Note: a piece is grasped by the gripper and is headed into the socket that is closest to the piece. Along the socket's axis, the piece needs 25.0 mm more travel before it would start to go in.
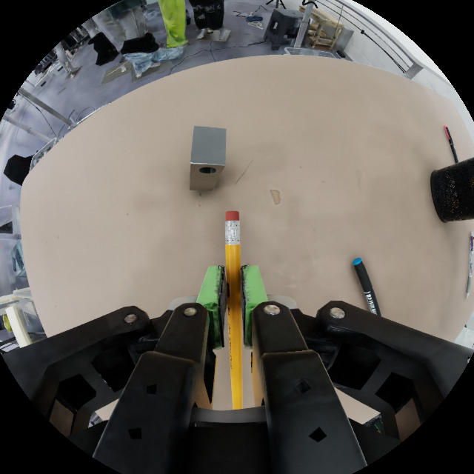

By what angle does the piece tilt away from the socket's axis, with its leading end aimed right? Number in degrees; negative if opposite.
-1
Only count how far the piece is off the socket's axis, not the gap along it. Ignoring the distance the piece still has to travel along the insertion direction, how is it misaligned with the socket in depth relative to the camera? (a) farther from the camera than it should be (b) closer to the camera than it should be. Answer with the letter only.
b
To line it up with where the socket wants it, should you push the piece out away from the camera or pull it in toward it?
Push out
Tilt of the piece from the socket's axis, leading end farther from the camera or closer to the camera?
Closer
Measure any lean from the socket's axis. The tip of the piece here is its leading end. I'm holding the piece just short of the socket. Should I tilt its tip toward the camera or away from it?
Away from the camera.
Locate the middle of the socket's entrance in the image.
(207, 170)
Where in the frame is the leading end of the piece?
(232, 211)
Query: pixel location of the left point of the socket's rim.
(198, 170)
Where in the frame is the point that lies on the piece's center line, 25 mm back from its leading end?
(233, 260)
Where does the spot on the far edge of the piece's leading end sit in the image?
(231, 212)
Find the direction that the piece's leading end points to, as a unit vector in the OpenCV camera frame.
[-0.02, -1.00, -0.03]
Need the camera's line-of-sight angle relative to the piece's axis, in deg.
83
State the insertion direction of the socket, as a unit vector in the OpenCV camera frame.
[0.00, -1.00, 0.02]
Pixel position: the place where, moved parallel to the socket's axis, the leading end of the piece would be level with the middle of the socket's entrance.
(232, 165)
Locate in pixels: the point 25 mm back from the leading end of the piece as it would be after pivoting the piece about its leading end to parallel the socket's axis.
(232, 260)
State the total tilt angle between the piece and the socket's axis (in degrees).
3
